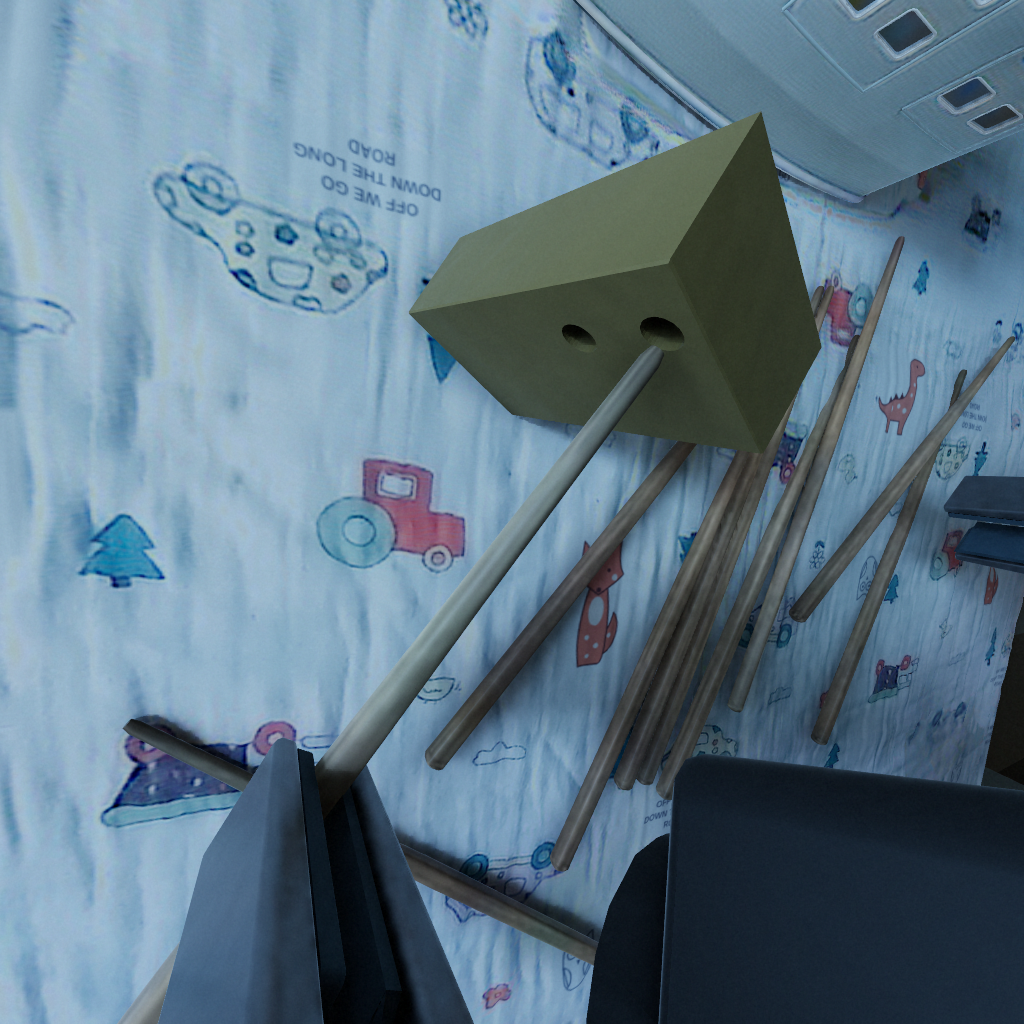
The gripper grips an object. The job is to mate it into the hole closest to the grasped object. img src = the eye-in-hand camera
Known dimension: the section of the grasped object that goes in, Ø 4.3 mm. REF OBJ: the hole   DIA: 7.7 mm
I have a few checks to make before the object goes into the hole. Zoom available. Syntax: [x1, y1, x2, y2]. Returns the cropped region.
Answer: [540, 260, 780, 500]
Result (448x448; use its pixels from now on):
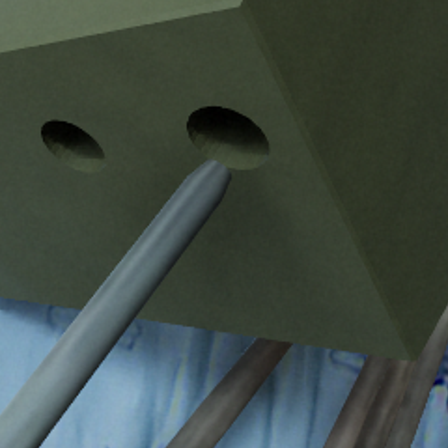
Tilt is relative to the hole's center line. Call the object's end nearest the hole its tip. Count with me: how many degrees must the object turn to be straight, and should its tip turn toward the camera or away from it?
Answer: 10.3 degrees, away from the camera.
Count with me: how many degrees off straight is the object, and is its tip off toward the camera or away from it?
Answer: 10.3 degrees, toward the camera.
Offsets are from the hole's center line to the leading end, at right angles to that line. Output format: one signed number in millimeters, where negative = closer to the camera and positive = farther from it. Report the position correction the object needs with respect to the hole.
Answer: 0.6
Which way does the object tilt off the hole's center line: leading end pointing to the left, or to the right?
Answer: Right
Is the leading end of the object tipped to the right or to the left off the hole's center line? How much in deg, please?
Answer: 6.4° right
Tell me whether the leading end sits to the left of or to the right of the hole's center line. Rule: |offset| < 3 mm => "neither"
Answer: neither
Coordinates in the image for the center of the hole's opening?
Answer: [227, 139]
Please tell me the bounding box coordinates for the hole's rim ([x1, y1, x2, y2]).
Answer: [186, 105, 269, 169]
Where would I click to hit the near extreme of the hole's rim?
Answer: [242, 114]
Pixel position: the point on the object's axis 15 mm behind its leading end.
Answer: [110, 311]
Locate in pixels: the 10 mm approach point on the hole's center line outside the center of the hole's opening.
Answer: [170, 232]
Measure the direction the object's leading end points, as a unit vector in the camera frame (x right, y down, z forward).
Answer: [0.60, -0.79, -0.07]
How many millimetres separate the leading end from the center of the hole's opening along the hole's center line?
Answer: 3.2 mm
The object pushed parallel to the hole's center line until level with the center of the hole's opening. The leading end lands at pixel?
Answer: [237, 139]
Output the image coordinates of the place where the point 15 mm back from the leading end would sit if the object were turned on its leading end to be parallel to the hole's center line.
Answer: [131, 314]
